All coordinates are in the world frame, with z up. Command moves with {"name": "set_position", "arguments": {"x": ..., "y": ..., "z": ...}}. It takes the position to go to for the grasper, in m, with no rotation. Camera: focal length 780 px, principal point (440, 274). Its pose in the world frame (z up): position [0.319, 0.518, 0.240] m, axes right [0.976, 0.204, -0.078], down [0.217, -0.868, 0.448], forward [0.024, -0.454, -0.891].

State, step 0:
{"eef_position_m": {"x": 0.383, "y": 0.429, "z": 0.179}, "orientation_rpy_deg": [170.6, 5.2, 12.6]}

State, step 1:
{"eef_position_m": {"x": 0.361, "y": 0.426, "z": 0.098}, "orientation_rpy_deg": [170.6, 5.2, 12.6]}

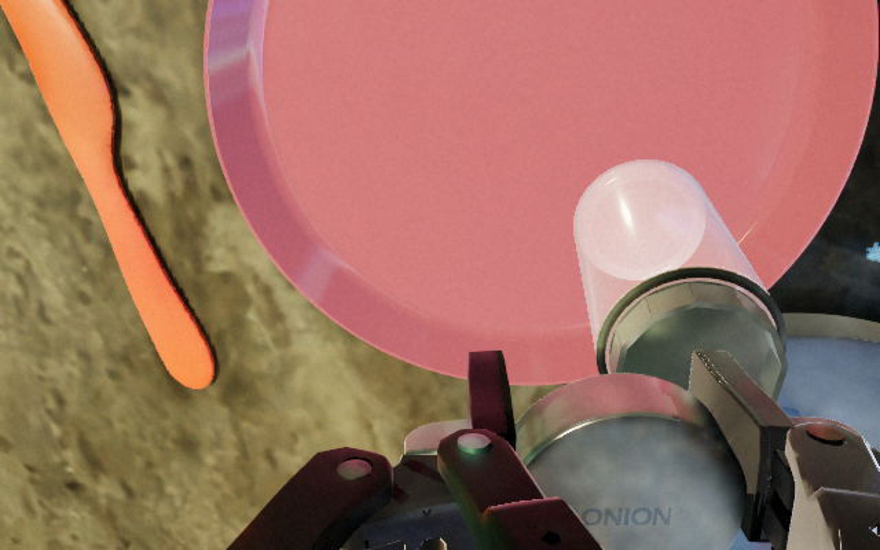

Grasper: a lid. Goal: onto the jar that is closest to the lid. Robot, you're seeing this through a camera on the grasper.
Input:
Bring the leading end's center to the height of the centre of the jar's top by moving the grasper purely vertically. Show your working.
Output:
Now at {"x": 0.361, "y": 0.426, "z": 0.098}
Move by {"x": 0.000, "y": 0.000, "z": -0.029}
x: 0.361 + 0.000 = 0.361
y: 0.426 + 0.000 = 0.426
z: 0.098 - 0.029 = 0.069
Answer: {"name": "set_position", "arguments": {"x": 0.361, "y": 0.426, "z": 0.069}}
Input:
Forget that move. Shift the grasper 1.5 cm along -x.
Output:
{"name": "set_position", "arguments": {"x": 0.346, "y": 0.426, "z": 0.098}}
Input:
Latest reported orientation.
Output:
[170.6, 5.2, 12.6]
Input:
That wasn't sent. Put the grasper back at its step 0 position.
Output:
{"name": "set_position", "arguments": {"x": 0.383, "y": 0.429, "z": 0.179}}
